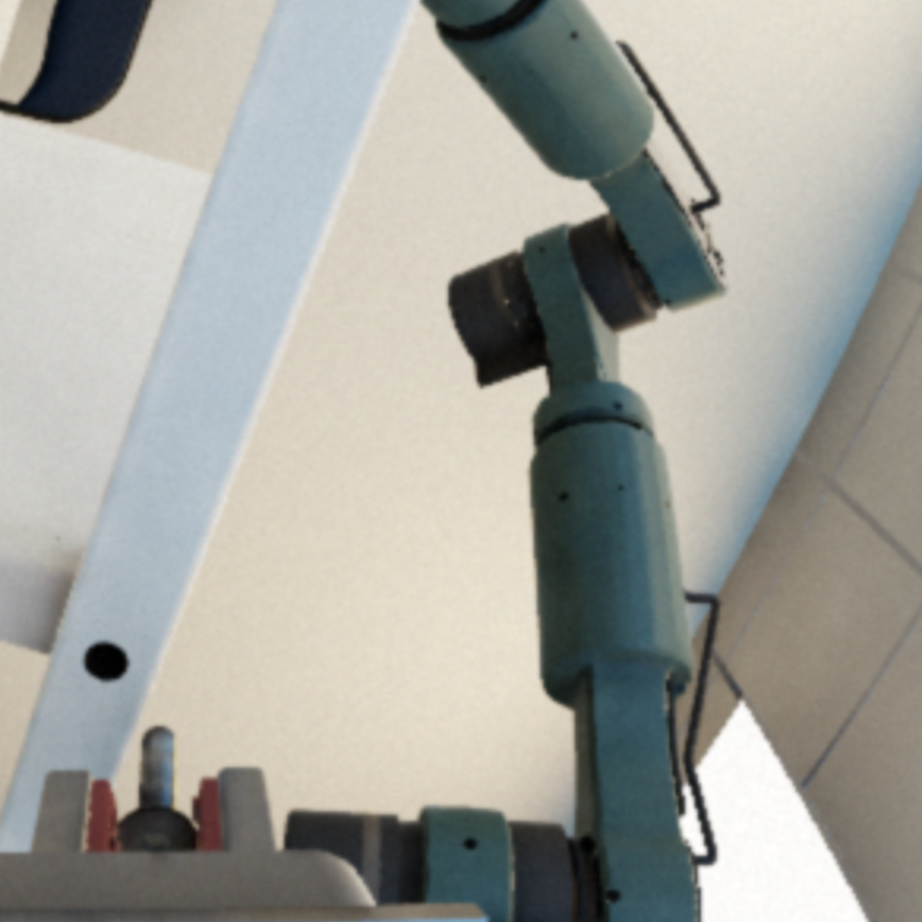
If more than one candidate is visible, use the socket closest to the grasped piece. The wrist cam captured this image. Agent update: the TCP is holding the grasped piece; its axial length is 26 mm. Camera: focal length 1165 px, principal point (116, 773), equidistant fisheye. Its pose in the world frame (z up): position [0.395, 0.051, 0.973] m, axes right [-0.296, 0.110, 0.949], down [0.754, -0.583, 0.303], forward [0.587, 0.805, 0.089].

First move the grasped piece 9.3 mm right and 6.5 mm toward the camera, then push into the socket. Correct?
Not yet. That move goes the wrong way. Tilt the grasped piece's tail end 3° left and 5° away from the camera, pivoting on its leading end. Shift the grasped piece 9.3 mm left and 6.5 mm toward the camera. Then guide it straight in.
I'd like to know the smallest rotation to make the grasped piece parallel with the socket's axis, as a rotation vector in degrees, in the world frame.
[2, 0, 6]
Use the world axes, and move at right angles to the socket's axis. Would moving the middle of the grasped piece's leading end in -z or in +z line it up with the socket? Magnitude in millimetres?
-z, 10.2 mm
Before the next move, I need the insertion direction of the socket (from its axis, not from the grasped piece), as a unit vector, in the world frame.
[0.00, 1.00, 0.00]
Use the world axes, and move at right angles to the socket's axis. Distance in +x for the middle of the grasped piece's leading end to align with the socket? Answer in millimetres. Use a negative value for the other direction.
-5.0
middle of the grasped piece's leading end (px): (159, 739)
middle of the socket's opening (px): (105, 661)
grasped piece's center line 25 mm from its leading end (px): (155, 840)
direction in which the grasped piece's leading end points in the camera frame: [0.05, -0.51, 0.86]
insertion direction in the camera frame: [0.11, -0.58, 0.81]
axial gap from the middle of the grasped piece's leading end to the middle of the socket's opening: 6.9 mm
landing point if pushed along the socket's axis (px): (163, 712)
